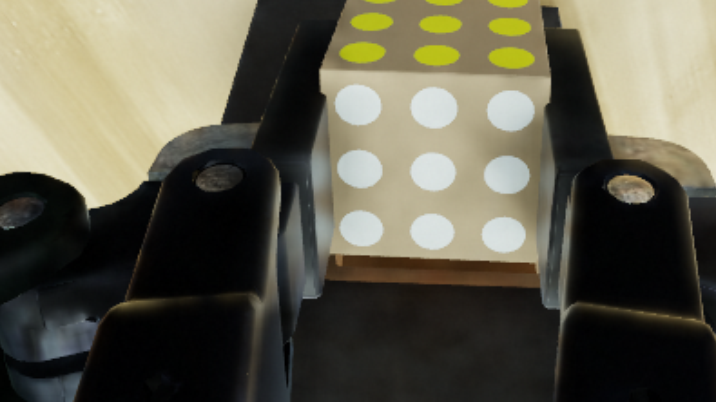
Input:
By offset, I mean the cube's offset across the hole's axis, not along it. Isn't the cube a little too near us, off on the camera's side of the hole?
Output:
Yes
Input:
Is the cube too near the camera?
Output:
Yes
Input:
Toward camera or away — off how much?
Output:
8.5 mm toward the camera.
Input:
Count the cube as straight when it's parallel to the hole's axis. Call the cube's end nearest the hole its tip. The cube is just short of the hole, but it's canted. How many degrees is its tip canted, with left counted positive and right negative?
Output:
-4°
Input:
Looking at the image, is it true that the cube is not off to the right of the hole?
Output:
Yes
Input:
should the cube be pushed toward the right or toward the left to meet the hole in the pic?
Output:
toward the right
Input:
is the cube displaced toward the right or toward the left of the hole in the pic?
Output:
toward the left
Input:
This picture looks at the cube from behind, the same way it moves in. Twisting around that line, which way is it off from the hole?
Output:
Clockwise.
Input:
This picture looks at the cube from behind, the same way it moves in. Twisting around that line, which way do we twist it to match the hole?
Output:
Counterclockwise.
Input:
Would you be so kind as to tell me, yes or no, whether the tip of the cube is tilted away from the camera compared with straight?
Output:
No
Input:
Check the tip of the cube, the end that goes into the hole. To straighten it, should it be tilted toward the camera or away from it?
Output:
Away from it
